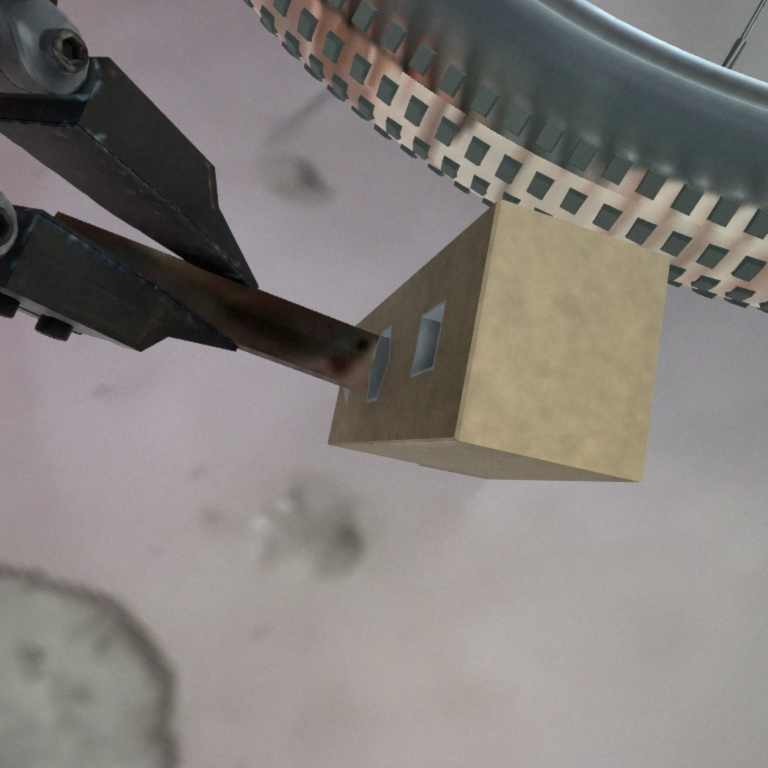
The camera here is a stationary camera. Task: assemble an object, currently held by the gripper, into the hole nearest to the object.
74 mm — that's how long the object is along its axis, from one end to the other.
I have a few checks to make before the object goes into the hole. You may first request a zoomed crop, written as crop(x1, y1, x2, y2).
crop(150, 240, 460, 550)
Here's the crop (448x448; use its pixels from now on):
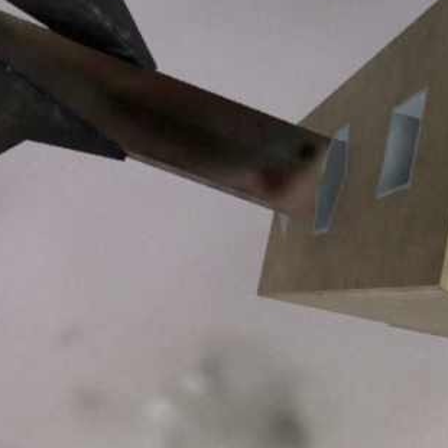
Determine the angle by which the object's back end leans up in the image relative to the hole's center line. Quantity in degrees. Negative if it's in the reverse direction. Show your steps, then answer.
Leading end at [315, 179]
30 mm back along its center line: [138, 120]
If it were straight, that would be at [134, 134]
The difference has a component of 14.8 px up in the image
At about 6.33 px/mm, that's 14.8 / 6.33 = 2.3 mm
Its back end leans asin(2.3 / 30) = 4° that way, so its leading end points down in the image
Answer: 4
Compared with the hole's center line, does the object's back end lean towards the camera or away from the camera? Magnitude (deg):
Away, 3 degrees
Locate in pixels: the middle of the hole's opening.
[330, 180]
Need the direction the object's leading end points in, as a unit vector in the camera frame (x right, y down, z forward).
[0.93, 0.31, 0.19]
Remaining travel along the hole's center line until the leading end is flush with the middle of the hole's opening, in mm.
2.6 mm
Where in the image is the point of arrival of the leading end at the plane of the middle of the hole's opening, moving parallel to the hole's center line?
[330, 183]
